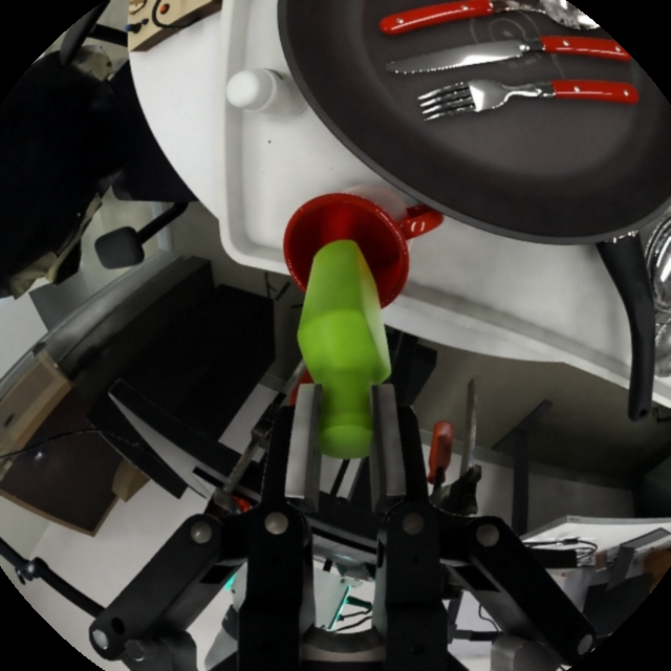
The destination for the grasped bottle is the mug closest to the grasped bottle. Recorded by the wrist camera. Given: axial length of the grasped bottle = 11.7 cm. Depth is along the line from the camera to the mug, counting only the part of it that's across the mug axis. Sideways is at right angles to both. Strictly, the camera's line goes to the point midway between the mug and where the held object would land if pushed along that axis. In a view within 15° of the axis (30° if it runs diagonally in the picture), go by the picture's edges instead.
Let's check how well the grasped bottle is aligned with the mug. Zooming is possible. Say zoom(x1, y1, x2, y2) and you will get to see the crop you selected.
zoom(160, 140, 520, 500)
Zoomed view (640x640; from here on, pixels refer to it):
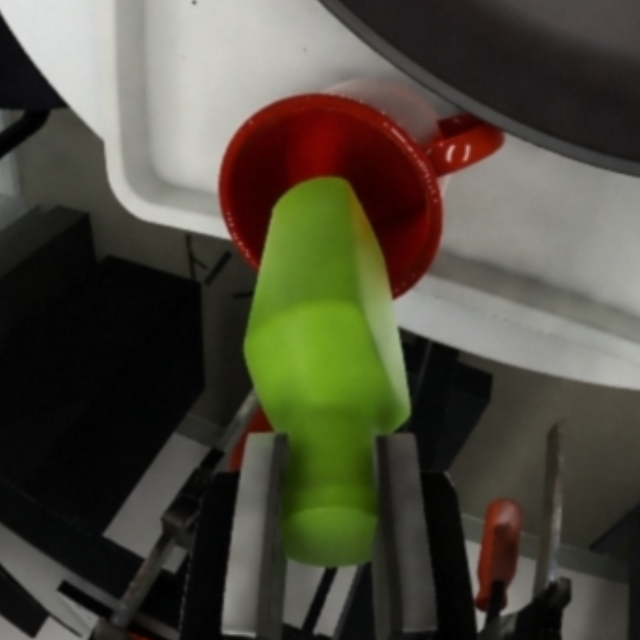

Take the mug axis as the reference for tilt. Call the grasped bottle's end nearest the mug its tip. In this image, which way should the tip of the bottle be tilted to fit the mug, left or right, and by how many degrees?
Right, 15 degrees

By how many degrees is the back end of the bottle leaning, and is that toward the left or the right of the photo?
15°, toward the right.

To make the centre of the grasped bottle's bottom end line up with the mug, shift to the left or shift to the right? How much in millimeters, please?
Left, 7 mm

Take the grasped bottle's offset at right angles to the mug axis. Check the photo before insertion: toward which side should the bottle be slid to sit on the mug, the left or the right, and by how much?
The left, 7 mm

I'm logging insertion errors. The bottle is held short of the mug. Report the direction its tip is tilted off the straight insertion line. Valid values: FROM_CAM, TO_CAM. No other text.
FROM_CAM

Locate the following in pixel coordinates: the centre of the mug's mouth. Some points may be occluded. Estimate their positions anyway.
[321, 213]

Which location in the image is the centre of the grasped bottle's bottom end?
[330, 234]

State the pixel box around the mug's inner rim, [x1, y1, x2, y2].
[226, 108, 429, 304]

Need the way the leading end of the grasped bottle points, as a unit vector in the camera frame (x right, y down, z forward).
[0.03, -0.62, 0.78]

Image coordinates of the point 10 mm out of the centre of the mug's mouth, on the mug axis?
[312, 224]

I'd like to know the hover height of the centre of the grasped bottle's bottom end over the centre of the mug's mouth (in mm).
15 mm

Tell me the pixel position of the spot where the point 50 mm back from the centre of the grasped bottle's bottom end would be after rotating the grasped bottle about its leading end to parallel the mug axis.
[272, 313]

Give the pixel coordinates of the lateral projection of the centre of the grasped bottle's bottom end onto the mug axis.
[307, 230]

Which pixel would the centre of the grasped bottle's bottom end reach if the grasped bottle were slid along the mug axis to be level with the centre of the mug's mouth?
[342, 217]
